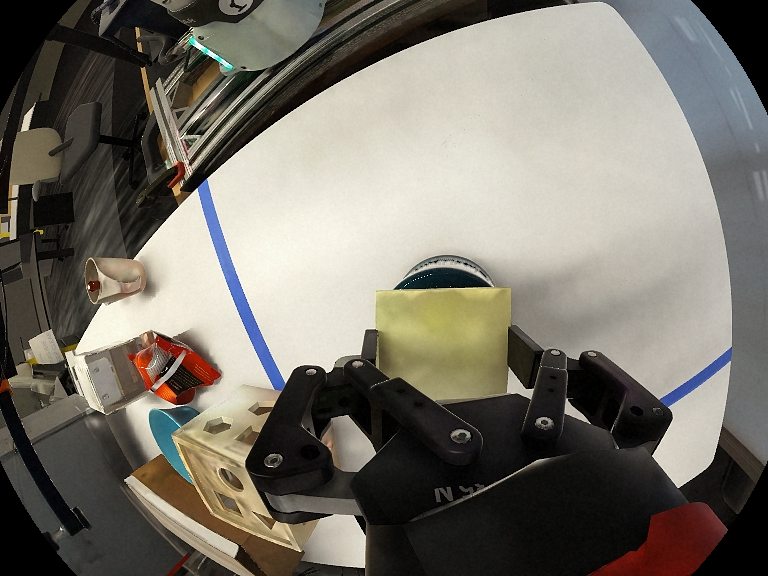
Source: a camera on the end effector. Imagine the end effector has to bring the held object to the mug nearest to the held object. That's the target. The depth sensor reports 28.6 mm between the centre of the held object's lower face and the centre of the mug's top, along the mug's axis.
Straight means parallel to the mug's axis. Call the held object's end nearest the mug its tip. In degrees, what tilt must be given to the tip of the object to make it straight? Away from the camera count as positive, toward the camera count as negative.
-12°
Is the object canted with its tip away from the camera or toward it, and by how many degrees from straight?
Tip away from the camera, 12°
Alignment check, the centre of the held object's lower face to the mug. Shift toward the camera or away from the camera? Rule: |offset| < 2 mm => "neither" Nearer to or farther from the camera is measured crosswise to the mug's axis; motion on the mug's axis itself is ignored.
neither
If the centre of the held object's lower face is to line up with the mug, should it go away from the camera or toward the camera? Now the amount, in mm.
away, 0.2 mm
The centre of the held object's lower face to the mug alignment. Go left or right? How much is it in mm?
left, 0.3 mm
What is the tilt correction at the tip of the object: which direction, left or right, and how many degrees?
Right, 11°
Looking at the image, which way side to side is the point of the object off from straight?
Left
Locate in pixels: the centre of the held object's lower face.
x=441, y=354
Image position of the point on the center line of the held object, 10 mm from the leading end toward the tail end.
x=444, y=358
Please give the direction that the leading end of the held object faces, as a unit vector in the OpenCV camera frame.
[0.03, 0.02, 1.00]
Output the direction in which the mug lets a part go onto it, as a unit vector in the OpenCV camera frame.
[0.24, -0.16, 0.96]
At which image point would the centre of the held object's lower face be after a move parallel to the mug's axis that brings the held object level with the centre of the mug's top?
x=443, y=338
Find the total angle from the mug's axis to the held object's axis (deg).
17°
